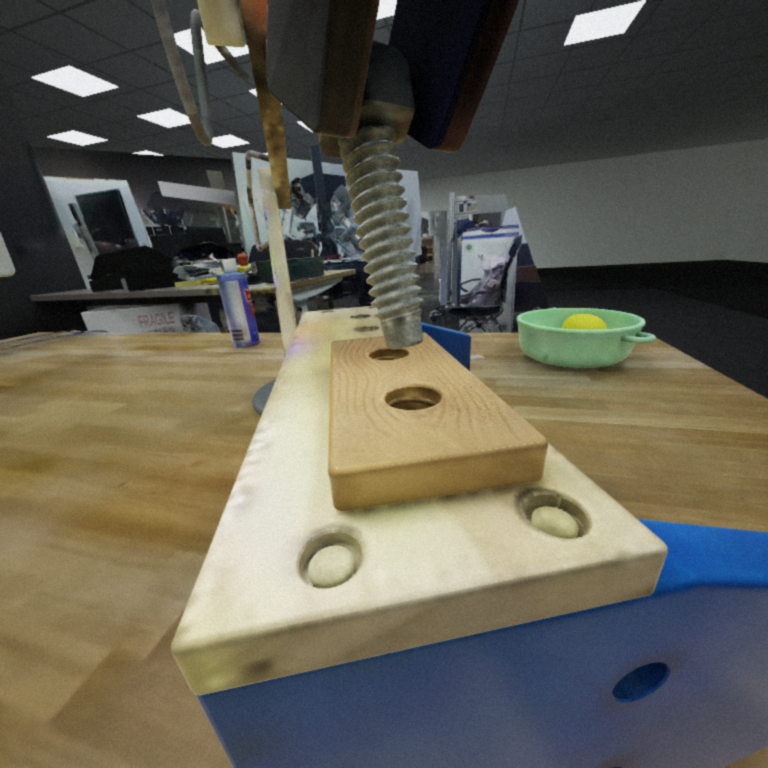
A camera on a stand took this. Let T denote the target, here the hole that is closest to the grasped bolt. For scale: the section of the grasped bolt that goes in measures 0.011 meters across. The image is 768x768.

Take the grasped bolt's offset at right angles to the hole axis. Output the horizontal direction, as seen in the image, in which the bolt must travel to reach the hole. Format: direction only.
right

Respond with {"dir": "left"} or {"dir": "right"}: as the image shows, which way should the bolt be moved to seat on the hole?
{"dir": "right"}

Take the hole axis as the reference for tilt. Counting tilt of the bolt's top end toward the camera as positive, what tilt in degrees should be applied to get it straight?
8°

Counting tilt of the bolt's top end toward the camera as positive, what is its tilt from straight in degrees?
-8°

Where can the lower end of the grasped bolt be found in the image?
(405, 345)

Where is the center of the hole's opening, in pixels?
(412, 396)

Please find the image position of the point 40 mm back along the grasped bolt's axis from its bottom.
(367, 145)

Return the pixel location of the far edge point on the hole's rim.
(412, 385)

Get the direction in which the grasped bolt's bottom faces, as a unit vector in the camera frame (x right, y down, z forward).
[0.20, 0.95, 0.23]

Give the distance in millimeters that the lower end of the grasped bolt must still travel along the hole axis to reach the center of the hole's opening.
13.2 mm

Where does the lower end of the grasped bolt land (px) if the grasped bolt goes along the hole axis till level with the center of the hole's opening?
(407, 399)
